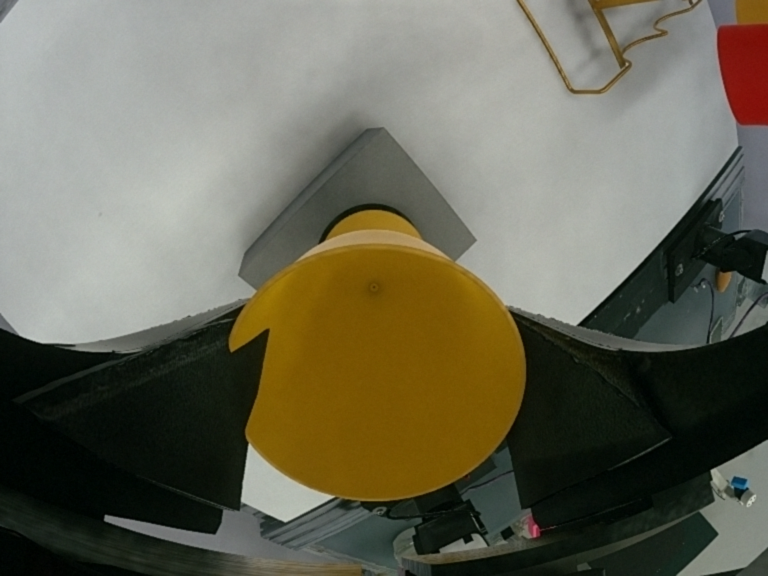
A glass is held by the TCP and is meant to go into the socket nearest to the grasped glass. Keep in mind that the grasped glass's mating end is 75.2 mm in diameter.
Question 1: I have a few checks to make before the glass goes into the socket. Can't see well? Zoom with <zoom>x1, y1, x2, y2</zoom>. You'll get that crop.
<zoom>250, 140, 630, 520</zoom>
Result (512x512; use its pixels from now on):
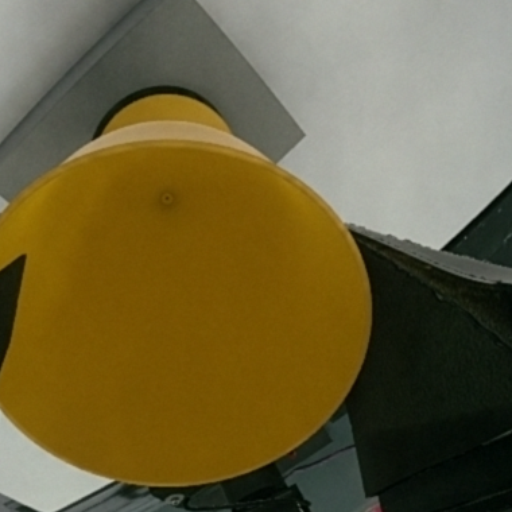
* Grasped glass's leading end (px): [167, 166]
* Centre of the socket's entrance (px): [162, 157]
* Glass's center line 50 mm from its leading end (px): [167, 192]
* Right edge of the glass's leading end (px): [239, 163]
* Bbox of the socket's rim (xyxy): [89, 85, 230, 222]
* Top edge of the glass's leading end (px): [166, 94]
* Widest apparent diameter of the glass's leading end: 144 px
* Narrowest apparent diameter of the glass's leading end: 140 px
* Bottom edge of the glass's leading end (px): [167, 234]
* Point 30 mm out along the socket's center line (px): [176, 177]
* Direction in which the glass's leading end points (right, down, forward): [-0.03, -0.28, 0.96]
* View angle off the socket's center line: 23 deg
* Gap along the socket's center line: 15.2 mm
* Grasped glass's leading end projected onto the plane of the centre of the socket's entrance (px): [160, 157]

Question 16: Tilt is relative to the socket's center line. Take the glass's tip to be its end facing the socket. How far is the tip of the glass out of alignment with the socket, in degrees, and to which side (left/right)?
14 degrees, right

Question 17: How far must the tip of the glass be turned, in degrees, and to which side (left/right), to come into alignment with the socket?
14 degrees, left

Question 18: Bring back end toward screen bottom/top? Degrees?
Toward screen bottom, 8°
